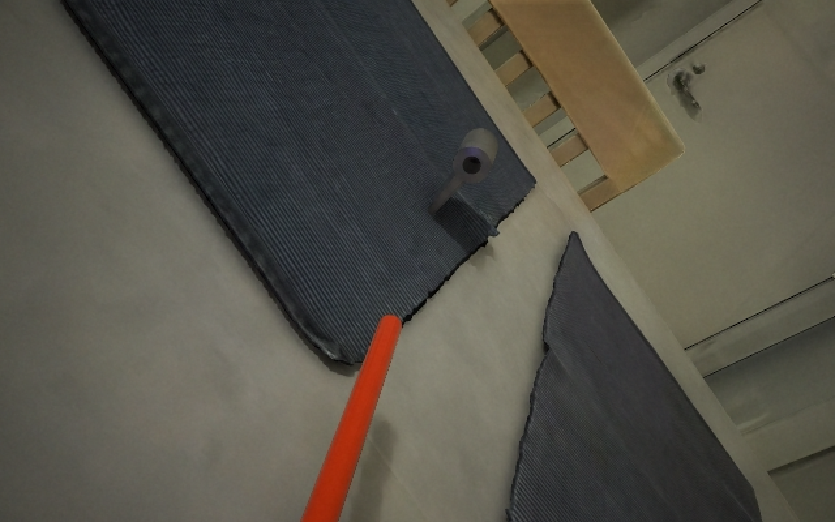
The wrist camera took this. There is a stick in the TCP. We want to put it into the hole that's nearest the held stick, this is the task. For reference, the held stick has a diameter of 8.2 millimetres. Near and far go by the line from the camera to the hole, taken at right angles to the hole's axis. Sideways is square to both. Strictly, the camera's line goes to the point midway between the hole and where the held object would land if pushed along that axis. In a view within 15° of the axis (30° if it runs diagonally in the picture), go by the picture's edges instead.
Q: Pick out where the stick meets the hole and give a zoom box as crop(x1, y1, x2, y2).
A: crop(260, 80, 550, 370)
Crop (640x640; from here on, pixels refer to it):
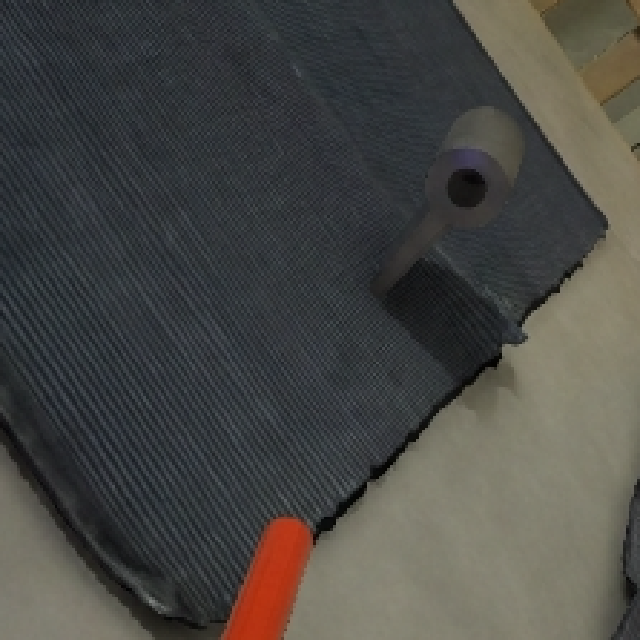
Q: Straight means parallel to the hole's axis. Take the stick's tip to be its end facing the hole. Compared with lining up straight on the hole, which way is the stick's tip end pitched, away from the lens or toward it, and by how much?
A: Away from the lens, 3°
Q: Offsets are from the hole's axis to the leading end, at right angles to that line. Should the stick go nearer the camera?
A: Yes
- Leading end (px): (288,538)
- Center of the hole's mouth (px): (466,188)
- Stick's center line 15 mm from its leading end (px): (270,587)
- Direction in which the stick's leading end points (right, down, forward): [0.14, -0.40, 0.90]
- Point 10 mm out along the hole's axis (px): (460,200)
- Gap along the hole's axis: 164.3 mm
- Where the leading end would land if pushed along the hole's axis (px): (442,212)
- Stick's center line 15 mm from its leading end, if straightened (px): (264,589)
